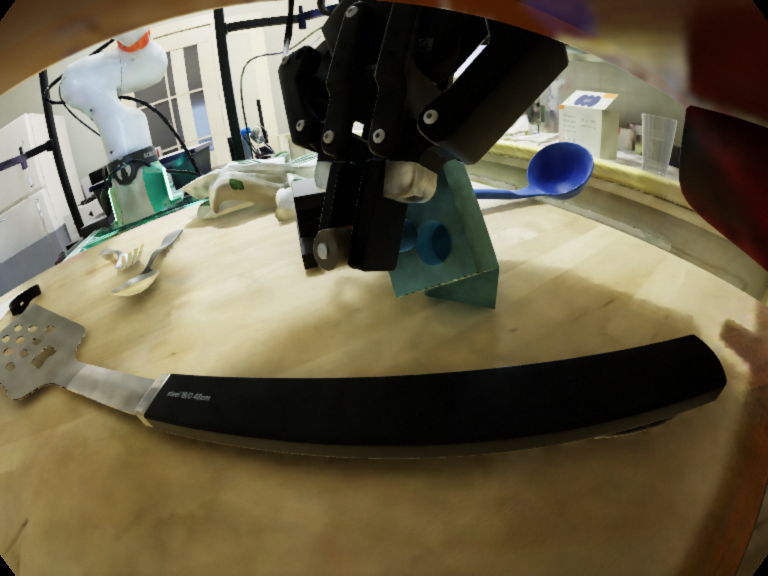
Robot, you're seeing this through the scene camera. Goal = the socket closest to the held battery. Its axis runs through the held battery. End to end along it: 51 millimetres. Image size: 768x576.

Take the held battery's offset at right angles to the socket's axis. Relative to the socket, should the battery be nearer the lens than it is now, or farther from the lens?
Nearer
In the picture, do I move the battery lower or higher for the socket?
Move it lower in the picture.
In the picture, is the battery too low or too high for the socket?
It's too high in the picture.
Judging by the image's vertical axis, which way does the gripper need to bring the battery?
Down
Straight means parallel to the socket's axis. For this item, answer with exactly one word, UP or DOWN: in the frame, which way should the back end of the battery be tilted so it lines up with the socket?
UP
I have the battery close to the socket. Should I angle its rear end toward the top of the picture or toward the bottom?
Top
